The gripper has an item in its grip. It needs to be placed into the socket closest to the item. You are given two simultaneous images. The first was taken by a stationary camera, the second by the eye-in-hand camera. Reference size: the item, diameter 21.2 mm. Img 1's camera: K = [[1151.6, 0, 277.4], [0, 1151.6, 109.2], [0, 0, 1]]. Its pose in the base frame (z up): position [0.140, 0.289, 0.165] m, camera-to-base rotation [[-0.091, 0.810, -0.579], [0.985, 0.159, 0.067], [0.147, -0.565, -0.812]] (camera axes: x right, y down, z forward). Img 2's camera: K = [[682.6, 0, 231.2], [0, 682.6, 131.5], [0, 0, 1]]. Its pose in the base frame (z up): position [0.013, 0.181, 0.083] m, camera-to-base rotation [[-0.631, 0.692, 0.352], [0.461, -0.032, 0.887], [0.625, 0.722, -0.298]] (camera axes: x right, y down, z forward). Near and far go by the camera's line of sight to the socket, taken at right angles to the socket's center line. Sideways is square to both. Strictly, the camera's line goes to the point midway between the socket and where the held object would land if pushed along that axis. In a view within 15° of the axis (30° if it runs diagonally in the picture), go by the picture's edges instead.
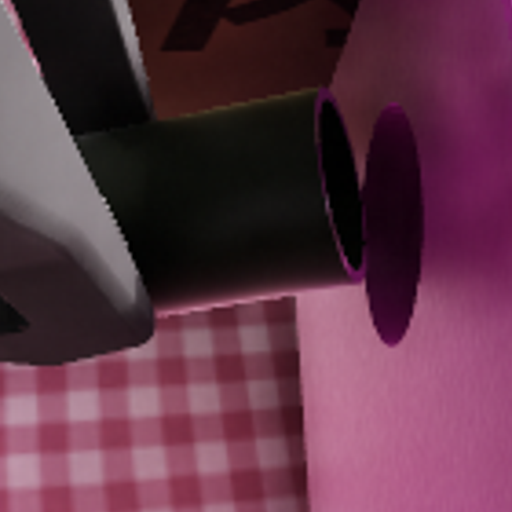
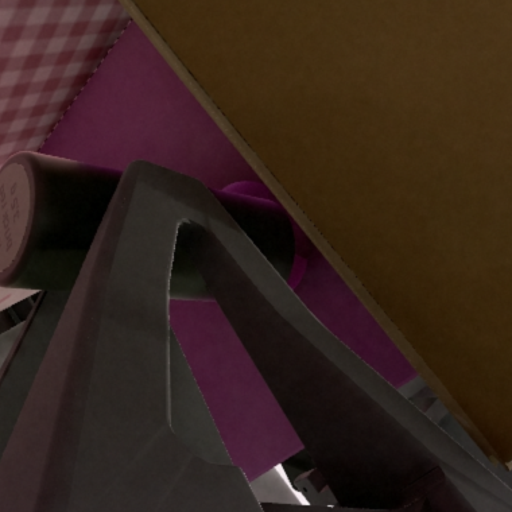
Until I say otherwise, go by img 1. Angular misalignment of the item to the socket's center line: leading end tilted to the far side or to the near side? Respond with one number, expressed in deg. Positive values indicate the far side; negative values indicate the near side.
-23
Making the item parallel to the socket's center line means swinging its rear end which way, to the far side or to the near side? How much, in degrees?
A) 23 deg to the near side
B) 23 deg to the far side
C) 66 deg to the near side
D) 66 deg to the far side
A
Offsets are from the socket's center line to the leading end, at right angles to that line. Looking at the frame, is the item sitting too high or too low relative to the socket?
Too high
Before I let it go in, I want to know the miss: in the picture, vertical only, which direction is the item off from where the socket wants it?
Up
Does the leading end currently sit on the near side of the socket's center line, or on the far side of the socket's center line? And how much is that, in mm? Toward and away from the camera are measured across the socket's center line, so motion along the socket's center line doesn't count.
Near side, 1.1 mm
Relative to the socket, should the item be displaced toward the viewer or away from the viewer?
Away from the viewer
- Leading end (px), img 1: (342, 184)
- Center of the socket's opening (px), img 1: (389, 223)
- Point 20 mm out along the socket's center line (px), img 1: (203, 220)
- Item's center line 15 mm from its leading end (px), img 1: (209, 208)
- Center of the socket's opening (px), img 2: (253, 241)
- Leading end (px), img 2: (257, 250)
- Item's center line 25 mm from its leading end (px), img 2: (156, 237)
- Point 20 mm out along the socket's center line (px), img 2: (197, 269)
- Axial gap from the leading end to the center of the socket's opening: 5.4 mm
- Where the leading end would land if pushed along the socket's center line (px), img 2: (270, 243)
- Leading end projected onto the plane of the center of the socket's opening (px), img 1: (392, 185)
